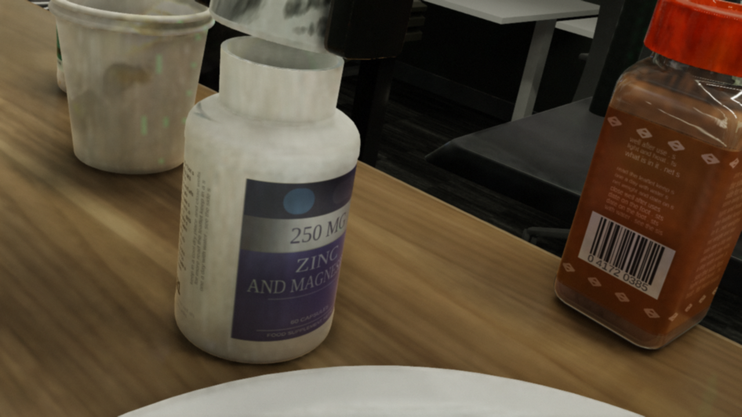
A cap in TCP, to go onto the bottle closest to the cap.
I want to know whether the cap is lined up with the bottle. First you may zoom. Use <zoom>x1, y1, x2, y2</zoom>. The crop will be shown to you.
<zoom>220, 0, 480, 260</zoom>
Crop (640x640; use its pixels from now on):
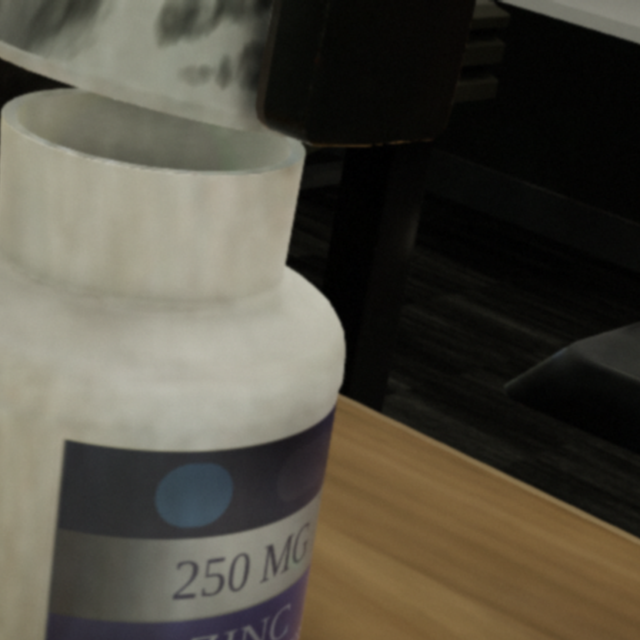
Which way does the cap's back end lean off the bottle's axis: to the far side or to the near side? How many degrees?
6.6 degrees to the far side
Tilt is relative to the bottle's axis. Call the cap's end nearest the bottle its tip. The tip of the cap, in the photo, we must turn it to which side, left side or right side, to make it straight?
right
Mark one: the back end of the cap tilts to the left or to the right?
right
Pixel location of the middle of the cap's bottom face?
(160,88)
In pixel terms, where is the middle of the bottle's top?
(155,128)
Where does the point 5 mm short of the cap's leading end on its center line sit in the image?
(171,39)
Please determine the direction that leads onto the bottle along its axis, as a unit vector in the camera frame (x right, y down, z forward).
[-0.16, 0.89, 0.43]
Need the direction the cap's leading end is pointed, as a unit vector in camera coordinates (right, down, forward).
[-0.26, 0.92, 0.30]
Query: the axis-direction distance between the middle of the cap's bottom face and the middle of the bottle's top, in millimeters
4.1
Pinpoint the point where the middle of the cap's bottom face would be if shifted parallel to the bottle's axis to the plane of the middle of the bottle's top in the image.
(155,127)
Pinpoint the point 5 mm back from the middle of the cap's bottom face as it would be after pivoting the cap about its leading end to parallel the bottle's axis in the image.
(165,39)
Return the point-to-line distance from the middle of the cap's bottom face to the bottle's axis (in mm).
0.3
